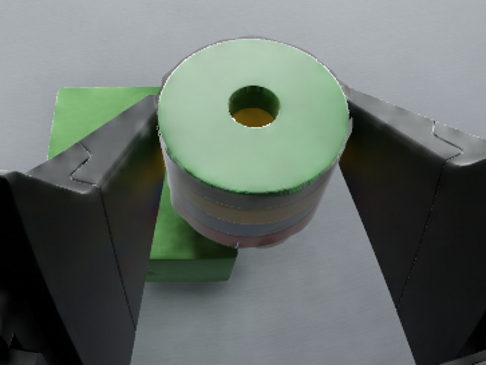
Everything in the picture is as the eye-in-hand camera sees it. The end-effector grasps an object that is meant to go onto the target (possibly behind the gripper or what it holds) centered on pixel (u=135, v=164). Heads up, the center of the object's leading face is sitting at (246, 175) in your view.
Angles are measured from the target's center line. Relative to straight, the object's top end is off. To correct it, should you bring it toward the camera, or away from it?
toward
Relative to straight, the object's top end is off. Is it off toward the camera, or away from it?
away
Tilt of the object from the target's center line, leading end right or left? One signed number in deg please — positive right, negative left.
0
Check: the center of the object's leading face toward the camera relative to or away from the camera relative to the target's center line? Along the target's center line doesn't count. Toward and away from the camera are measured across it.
Toward
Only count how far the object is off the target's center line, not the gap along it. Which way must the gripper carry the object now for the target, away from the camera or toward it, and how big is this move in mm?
Away from the camera, 13 mm.
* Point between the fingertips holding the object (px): (239, 111)
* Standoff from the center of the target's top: 14 mm
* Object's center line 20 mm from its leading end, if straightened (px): (252, 146)
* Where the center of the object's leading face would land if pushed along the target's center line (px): (243, 191)
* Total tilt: 7°
